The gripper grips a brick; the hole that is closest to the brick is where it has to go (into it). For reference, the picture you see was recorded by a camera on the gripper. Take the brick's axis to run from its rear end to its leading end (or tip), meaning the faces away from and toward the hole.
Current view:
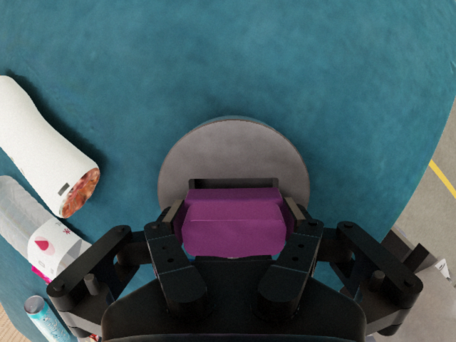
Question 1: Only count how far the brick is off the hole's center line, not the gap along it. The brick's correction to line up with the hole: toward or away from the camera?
Toward
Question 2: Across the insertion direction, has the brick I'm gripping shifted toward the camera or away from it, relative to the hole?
It has shifted away from the camera.
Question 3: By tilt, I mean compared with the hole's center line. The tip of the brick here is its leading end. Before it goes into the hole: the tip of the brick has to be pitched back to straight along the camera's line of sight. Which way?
Away from the lens
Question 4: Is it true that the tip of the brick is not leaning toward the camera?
No
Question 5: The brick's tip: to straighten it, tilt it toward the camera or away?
Away, by 3°.
